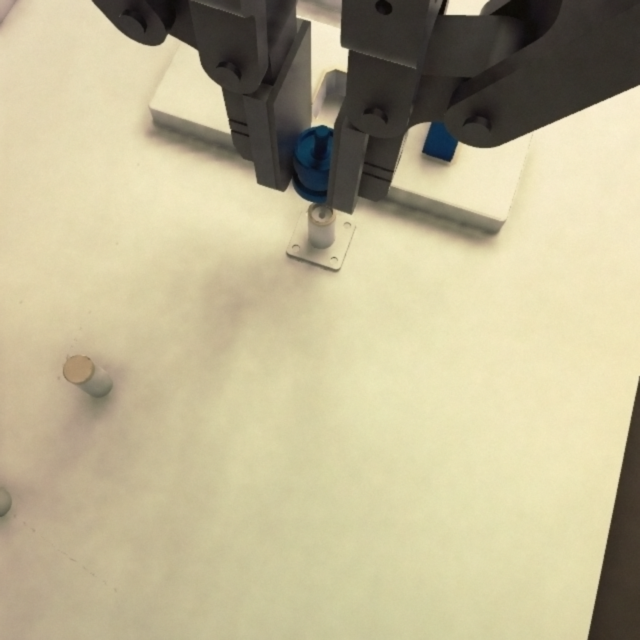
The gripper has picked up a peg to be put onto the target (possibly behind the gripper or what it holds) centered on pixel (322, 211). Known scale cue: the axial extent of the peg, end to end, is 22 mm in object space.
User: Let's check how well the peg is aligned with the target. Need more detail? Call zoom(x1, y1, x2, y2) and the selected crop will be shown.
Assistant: zoom(240, 110, 380, 250)
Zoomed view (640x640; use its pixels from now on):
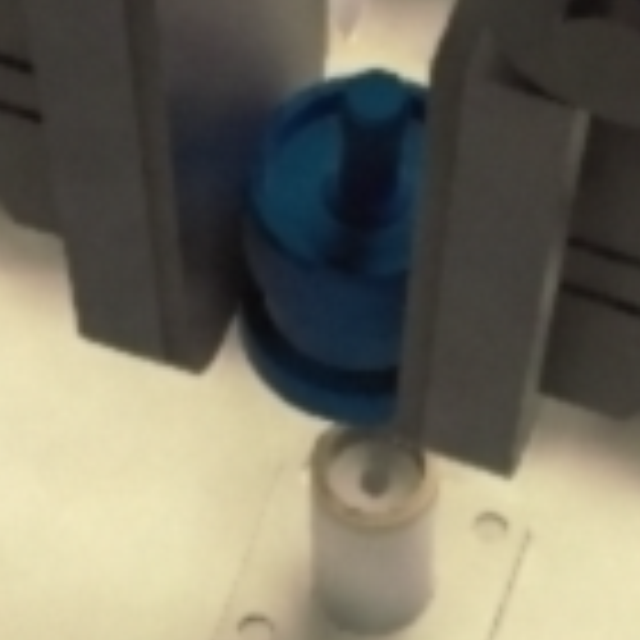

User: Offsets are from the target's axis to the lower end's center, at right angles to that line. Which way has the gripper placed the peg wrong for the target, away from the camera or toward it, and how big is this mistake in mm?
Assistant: Away from the camera, 3.9 mm.

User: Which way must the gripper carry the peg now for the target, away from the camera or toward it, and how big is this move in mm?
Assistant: Toward the camera, 3.9 mm.

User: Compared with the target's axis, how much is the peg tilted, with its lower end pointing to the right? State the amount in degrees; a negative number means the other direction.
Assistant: -1

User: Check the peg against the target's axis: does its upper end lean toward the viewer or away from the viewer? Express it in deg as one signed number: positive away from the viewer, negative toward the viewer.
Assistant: +1

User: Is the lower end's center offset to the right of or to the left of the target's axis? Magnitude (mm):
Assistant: left, 1.6 mm

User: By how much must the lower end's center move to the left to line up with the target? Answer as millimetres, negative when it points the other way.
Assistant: -1.6
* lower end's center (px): (356, 325)
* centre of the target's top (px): (376, 465)
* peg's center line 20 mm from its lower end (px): (370, 116)
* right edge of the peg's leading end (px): (476, 333)
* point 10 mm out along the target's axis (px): (380, 382)
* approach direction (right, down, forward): [-0.02, 0.32, 0.95]
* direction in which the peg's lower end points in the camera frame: [-0.04, 0.34, 0.94]
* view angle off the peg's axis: 32°
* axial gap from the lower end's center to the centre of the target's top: 9.5 mm
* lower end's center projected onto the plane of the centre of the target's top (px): (352, 407)
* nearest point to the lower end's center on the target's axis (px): (380, 386)
